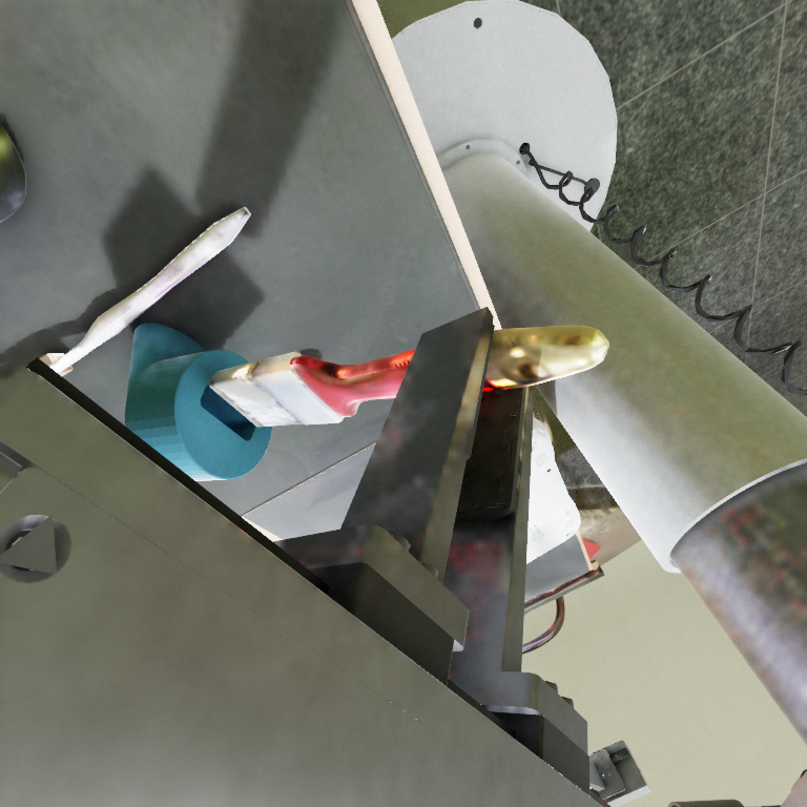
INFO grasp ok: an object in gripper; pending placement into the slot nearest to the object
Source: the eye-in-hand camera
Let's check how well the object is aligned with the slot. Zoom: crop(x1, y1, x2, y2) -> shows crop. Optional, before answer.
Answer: crop(150, 260, 490, 600)
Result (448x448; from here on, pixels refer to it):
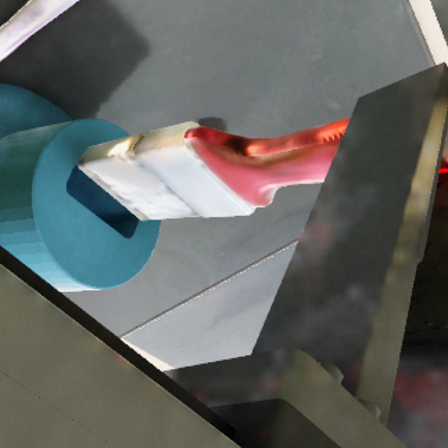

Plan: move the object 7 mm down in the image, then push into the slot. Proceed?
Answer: No. Tilt the object's back end 19° away from the camera, pivoting on its leading end. Turn it 8° counterclockwise, as seen from its back end. Then make that move, and slide it straight in.

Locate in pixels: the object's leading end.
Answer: (114, 184)

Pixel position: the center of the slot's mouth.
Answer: (105, 202)

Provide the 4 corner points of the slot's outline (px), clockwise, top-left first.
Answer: (76, 160), (141, 213), (131, 242), (63, 190)

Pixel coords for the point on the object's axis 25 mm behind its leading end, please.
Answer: (146, 179)

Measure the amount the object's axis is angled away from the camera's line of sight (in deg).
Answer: 27

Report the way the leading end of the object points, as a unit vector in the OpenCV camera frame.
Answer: [-0.71, 0.07, 0.70]

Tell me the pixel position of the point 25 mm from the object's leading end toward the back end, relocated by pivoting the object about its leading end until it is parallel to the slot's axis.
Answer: (163, 177)

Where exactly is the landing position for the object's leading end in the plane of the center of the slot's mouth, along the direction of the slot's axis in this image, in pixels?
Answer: (101, 186)
